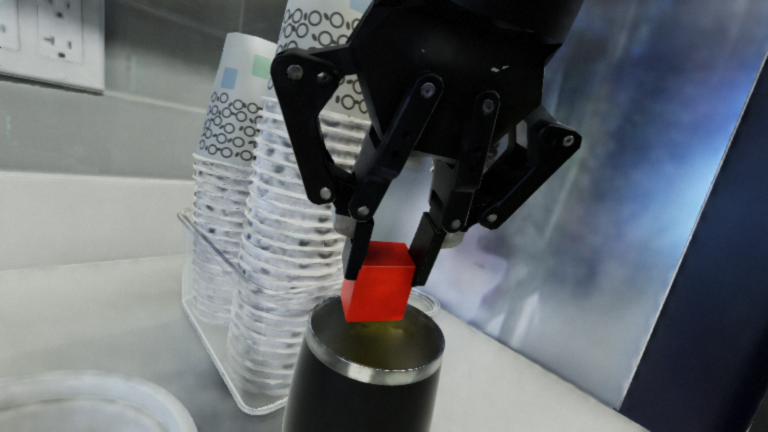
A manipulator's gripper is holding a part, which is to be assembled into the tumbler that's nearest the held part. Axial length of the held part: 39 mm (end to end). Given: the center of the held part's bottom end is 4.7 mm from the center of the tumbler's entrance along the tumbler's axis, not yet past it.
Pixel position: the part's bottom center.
(370, 307)
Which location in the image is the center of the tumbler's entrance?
(377, 325)
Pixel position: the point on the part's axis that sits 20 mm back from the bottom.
(376, 278)
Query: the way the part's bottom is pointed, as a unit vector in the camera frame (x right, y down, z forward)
[-0.21, 0.94, 0.26]
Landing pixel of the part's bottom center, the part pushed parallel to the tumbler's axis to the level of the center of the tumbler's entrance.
(368, 314)
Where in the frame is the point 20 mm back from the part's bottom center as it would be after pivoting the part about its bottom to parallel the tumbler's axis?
(376, 277)
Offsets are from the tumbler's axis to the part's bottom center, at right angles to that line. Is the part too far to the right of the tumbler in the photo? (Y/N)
N
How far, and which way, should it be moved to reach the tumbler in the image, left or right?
6 mm right
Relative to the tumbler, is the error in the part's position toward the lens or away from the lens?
Away from the lens
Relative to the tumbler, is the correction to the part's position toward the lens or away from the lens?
Toward the lens
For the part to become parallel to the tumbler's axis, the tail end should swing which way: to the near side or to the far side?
Far side
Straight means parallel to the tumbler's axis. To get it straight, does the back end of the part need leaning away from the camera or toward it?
Away from the camera
